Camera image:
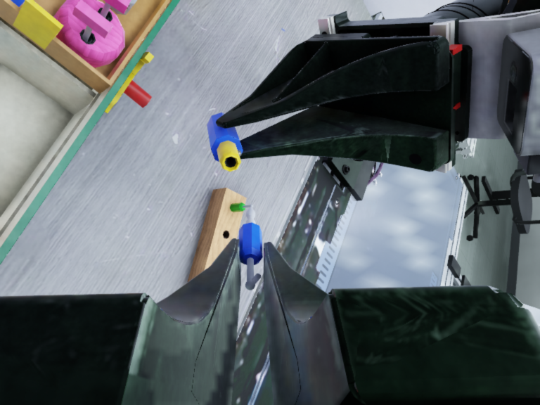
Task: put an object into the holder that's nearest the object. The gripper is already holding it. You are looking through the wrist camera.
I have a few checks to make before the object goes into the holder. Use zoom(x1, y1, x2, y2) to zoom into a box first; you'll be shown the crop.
zoom(170, 110, 290, 230)
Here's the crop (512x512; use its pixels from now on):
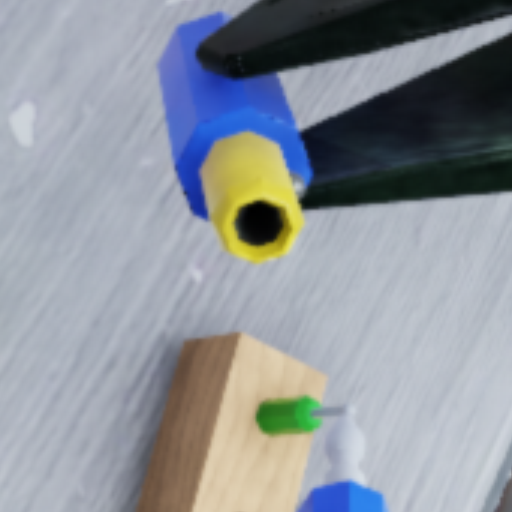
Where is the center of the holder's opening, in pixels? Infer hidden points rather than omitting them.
x=259, y=228
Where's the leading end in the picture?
x=344, y=419
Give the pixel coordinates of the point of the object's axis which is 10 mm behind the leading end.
x=344, y=474
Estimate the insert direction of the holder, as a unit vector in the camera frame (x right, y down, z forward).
[-0.18, -0.53, 0.83]
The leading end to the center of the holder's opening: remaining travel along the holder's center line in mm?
33 mm
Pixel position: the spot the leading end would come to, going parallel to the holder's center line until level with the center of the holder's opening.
x=308, y=277
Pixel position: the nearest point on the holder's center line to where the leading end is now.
x=288, y=366
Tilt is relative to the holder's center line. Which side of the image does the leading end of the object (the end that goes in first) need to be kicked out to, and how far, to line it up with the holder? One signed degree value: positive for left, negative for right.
8°
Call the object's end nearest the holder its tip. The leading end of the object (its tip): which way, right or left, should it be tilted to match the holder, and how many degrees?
Left, 8°
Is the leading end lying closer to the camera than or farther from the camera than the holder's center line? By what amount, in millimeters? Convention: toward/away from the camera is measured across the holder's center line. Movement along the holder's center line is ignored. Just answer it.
8 mm farther
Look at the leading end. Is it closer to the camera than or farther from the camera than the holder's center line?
Farther
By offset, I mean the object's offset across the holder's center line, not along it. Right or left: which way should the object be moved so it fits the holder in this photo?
left
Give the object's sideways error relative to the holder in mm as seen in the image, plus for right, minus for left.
+4 mm
